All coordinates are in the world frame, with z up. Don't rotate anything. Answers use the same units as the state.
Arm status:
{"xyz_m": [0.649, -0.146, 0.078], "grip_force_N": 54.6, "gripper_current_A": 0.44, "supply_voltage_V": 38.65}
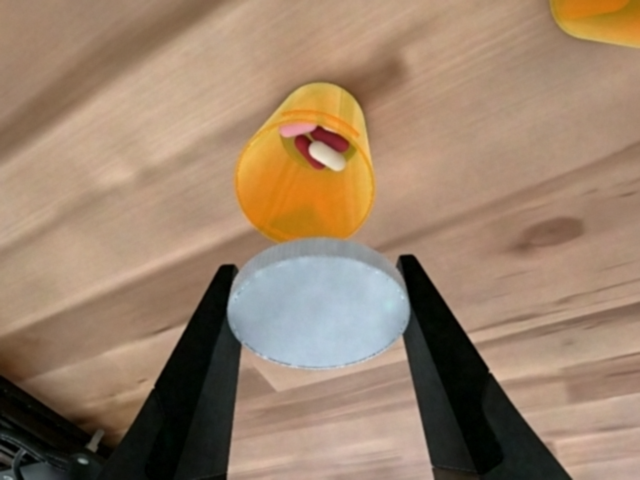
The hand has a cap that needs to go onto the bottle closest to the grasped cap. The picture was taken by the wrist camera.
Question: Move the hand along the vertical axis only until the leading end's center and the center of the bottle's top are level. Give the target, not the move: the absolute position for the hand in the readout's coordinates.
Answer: [0.649, -0.146, 0.054]
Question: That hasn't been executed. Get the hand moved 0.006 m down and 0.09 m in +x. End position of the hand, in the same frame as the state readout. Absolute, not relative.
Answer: [0.739, -0.146, 0.072]
